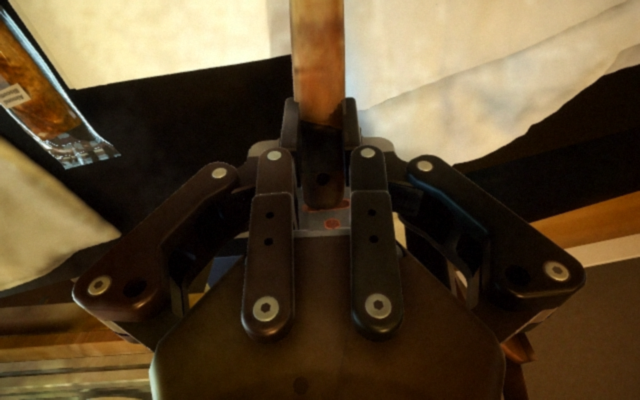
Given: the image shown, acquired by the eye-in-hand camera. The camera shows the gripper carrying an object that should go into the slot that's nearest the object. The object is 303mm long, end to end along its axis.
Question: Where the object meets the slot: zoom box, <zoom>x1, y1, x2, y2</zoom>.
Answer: <zoom>260, 70, 420, 230</zoom>
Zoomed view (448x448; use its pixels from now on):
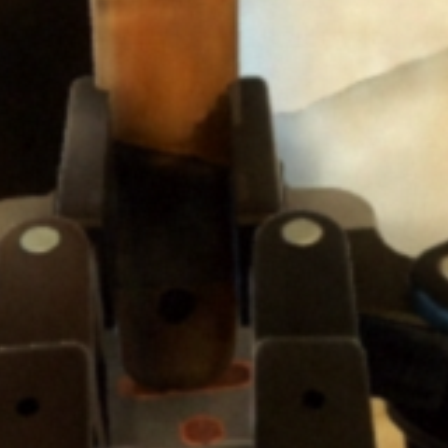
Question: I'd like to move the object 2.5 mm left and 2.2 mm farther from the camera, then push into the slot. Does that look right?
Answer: Not yet. That move goes the wrong way. Move the object 2.5 mm right and 2.2 mm farther from the camera. Then slide it straight in.
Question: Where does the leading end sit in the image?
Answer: (178, 380)
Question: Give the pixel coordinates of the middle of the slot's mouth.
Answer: (191, 377)
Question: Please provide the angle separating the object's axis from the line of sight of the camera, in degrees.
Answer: 50.6
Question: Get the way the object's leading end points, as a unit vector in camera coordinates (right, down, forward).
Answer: [0.04, 0.78, 0.62]
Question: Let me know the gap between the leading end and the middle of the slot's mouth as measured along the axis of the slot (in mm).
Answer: 1.4
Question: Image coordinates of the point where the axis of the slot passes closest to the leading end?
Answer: (190, 372)
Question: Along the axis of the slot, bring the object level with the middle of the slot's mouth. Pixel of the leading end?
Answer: (178, 385)
